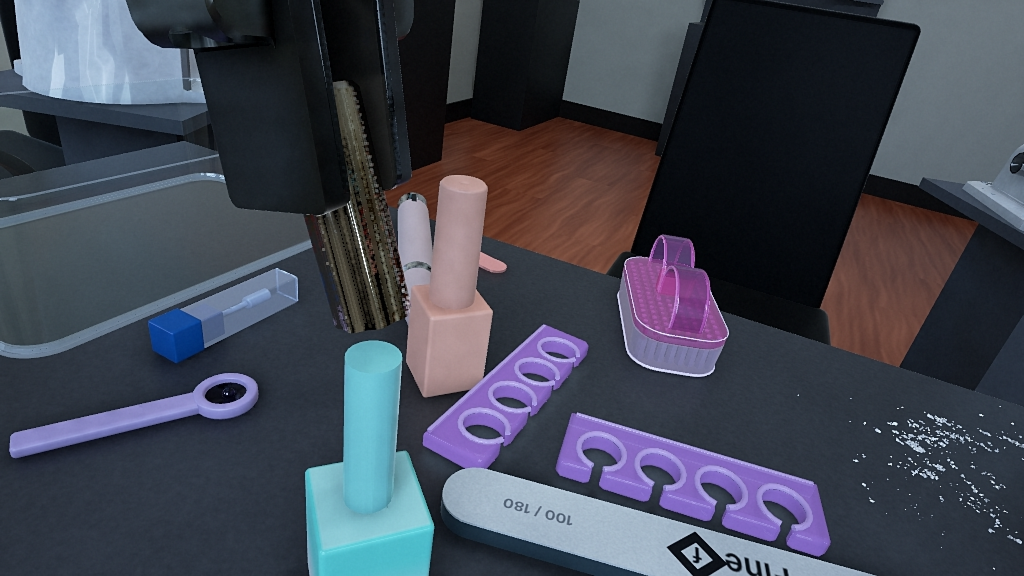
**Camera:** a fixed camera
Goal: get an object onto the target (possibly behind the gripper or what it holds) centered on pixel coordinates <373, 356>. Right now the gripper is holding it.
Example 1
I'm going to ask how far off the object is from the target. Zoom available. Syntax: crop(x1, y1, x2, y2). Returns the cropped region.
crop(230, 180, 490, 440)
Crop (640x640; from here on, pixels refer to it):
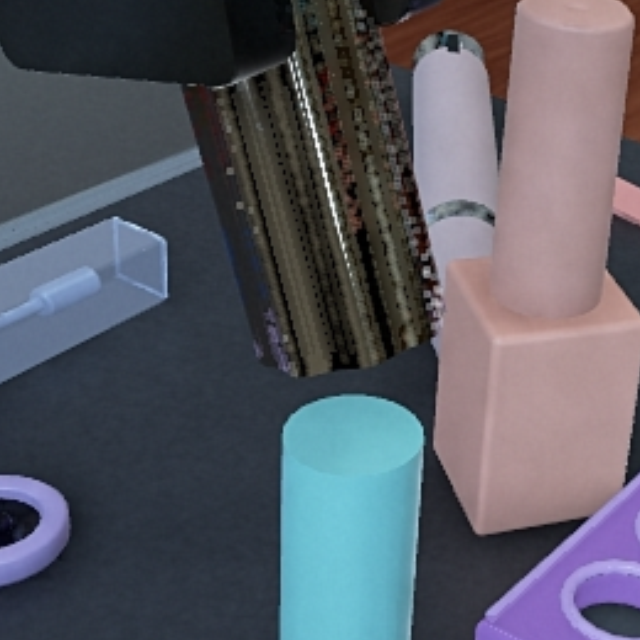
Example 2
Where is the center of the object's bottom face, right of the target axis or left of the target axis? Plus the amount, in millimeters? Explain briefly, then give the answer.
Lower end at (355, 336), target at (353, 434)
Gap along the axis ≈ 10.1 mm
Pushed straight on, it lands at (351, 436)
Its miss has a component of 2.7 px left
Scale that way ≈ 12.0 px/mm
Offset = 2.7 / 12.0 = 0.2 mm
Answer: 0.2 mm left
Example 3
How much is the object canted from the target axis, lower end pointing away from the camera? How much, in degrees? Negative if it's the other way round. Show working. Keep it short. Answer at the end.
If it were straight, the object would be seen about 58° from end-on
It's seen about 70° from end-on
Its tail end leans 70 - 58 = 12° away from the camera, so its lower end points towards the camera
Answer: -12
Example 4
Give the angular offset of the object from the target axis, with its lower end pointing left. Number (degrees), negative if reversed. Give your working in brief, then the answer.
Lower end at (355, 336)
20 mm back along its center line: (293, 100)
If it were straight, that would be at (363, 112)
The difference has a component of 71.7 px left
At about 13.46 px/mm, that's 71.7 / 13.46 = 5.3 mm
Its tail end leans asin(5.3 / 20) = 15° that way, so its lower end points right
Answer: -15
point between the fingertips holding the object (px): (242, 33)
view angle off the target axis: 54°
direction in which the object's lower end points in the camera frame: [0.16, 0.93, 0.34]
